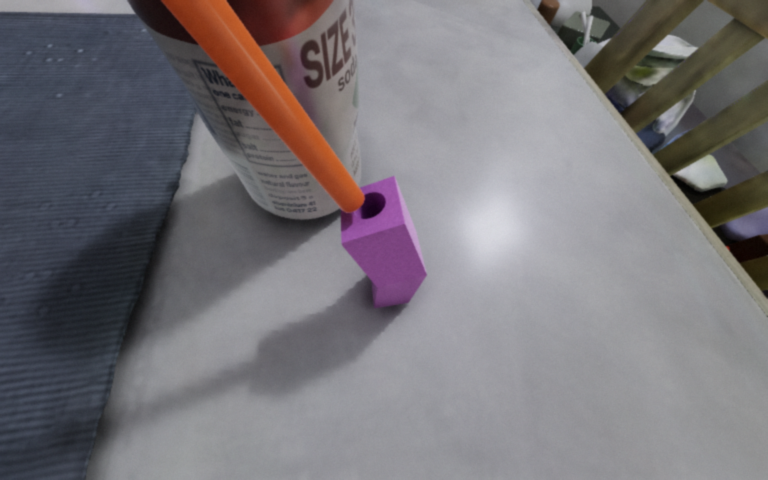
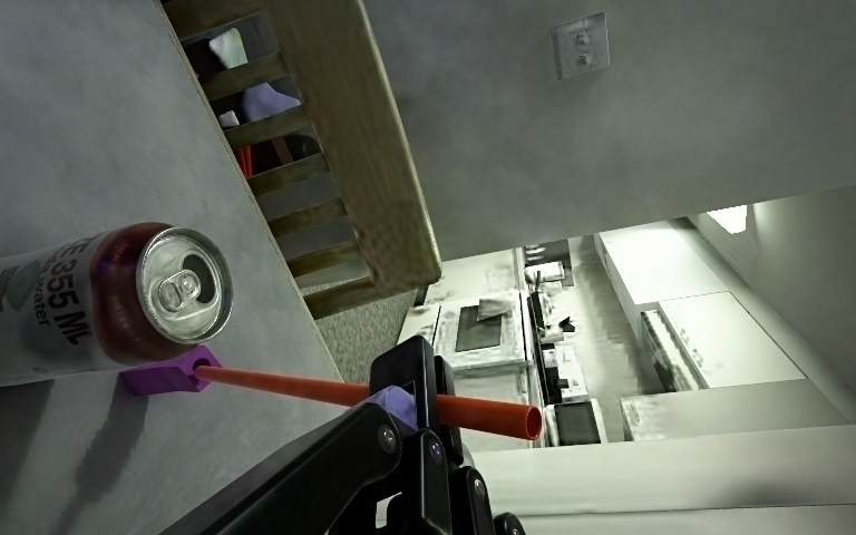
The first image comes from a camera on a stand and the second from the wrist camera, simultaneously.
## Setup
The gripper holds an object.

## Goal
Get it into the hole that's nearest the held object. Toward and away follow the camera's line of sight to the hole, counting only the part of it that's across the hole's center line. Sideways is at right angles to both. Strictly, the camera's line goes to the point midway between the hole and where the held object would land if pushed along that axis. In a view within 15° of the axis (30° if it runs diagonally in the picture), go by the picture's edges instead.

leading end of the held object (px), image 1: x=353, y=202
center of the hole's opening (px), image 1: x=369, y=205
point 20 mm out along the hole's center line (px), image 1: x=340, y=153
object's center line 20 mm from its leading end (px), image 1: x=311, y=149
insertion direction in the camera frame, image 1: [0.31, 0.54, 0.78]
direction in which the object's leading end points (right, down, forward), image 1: [0.41, 0.53, 0.75]
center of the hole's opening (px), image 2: x=201, y=366
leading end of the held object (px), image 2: x=200, y=372
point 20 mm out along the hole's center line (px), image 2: x=217, y=366
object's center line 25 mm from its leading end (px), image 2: x=216, y=374
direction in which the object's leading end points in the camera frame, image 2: [-0.71, 0.11, 0.69]
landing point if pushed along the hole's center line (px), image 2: x=197, y=372
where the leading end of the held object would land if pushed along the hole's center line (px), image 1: x=358, y=210
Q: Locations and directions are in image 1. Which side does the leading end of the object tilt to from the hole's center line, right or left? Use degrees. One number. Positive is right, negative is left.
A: 5
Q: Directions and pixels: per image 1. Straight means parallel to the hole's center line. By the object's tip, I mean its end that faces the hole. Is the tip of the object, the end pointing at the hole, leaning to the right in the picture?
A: Yes
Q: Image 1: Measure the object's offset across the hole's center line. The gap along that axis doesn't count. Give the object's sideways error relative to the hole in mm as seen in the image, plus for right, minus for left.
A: -3.8 mm
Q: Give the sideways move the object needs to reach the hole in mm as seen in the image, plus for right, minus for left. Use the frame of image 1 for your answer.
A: +3.8 mm
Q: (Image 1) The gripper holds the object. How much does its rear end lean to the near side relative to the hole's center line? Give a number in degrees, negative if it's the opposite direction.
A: -3
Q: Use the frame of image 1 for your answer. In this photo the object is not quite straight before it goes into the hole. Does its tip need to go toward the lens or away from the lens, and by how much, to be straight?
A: Away from the lens, 3°
